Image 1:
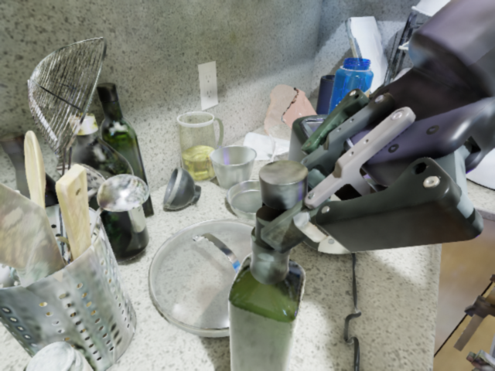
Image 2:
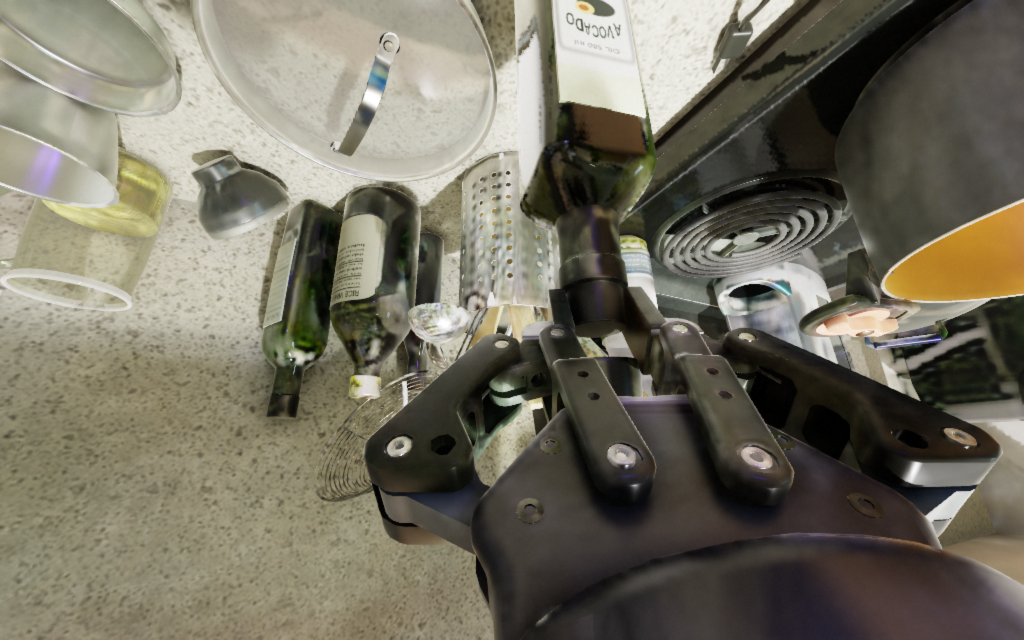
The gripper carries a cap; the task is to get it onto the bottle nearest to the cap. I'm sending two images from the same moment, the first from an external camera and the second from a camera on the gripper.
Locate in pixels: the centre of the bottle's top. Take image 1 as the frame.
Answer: [273, 215]
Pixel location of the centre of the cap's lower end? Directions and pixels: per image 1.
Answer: [283, 196]
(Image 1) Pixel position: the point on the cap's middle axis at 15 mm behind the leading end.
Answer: [283, 176]
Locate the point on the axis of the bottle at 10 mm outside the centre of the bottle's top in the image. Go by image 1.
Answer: [274, 203]
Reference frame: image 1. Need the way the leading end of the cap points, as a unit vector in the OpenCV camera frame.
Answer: [0.10, 0.84, 0.53]
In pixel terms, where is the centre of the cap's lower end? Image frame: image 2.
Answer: [600, 361]
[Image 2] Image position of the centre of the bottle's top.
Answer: [597, 329]
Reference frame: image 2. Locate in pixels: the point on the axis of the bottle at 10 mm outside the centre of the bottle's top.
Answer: [599, 352]
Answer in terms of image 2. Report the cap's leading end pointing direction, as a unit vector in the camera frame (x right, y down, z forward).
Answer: [-0.01, -0.97, 0.23]
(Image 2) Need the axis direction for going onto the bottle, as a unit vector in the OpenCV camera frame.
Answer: [-0.02, -0.94, 0.34]
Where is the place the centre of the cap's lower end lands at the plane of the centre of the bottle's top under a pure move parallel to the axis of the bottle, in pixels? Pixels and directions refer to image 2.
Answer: [597, 325]
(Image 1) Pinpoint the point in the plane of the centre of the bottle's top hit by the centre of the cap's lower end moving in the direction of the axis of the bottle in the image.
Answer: [282, 214]
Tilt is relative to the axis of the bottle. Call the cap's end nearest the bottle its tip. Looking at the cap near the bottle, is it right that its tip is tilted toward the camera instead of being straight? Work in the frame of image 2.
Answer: Yes
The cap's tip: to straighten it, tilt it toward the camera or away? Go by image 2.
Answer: Away, by 6°.
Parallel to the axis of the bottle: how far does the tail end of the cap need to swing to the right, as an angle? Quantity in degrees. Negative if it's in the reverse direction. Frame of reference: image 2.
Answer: 2
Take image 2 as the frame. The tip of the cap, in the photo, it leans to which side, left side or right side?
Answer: right
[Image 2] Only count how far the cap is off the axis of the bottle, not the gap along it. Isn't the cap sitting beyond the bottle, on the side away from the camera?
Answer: No
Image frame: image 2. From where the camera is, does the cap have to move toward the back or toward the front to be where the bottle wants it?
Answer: back
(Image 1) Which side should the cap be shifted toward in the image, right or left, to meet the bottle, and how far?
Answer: Left, 6 mm
